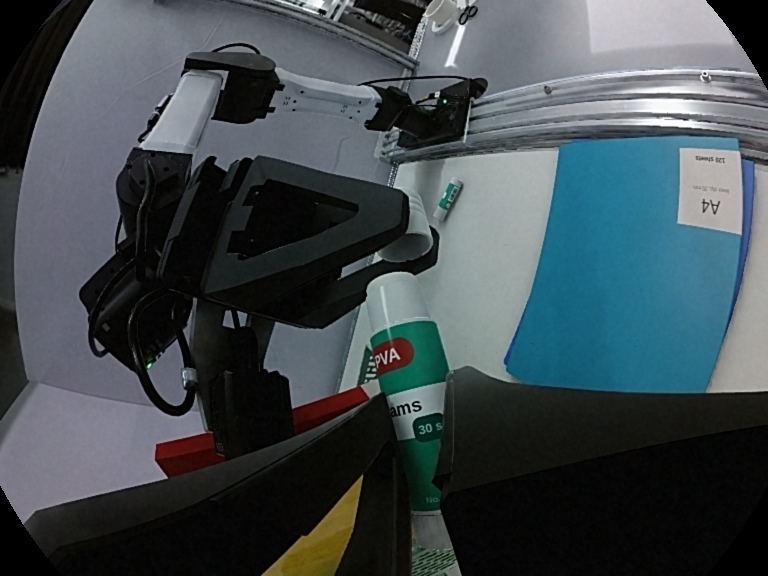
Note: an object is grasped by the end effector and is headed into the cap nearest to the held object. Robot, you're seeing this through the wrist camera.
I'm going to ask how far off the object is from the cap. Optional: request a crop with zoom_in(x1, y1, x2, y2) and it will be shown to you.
zoom_in(150, 186, 540, 576)
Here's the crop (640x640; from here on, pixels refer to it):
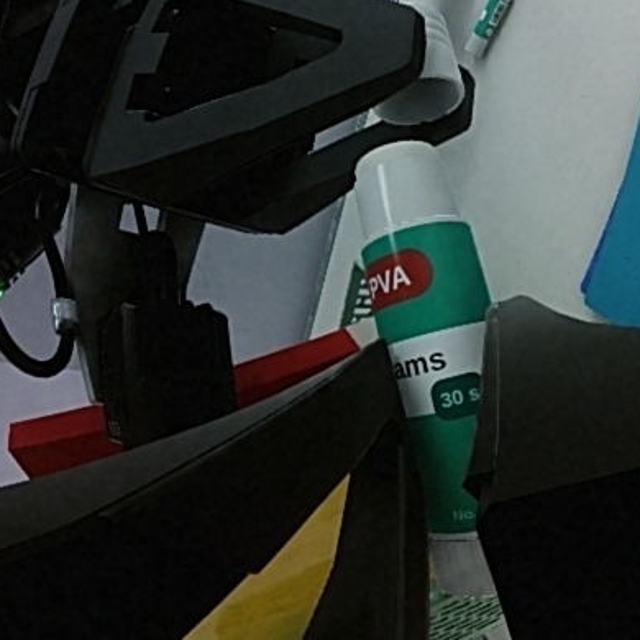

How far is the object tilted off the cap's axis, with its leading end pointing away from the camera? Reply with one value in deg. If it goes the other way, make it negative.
+1.0

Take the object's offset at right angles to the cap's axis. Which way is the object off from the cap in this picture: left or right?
left

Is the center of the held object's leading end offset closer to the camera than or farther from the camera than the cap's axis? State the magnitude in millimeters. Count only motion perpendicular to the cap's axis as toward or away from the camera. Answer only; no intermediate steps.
closer, 6.1 mm

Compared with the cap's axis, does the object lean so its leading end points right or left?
left

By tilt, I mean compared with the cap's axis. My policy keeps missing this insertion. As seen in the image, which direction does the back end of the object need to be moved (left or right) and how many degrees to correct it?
Left, 3.6 degrees

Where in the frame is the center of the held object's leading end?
(395, 160)

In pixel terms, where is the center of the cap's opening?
(419, 101)

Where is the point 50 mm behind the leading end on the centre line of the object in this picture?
(463, 436)

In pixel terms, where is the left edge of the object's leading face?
(354, 171)

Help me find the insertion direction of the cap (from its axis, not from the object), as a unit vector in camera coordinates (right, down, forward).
[-0.15, -0.90, 0.41]

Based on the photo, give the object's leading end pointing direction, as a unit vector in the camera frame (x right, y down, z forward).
[-0.21, -0.88, 0.43]

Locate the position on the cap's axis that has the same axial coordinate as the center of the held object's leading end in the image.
(433, 166)

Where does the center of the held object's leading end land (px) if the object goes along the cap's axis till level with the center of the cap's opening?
(383, 92)

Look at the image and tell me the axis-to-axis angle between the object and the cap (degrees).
3.7°
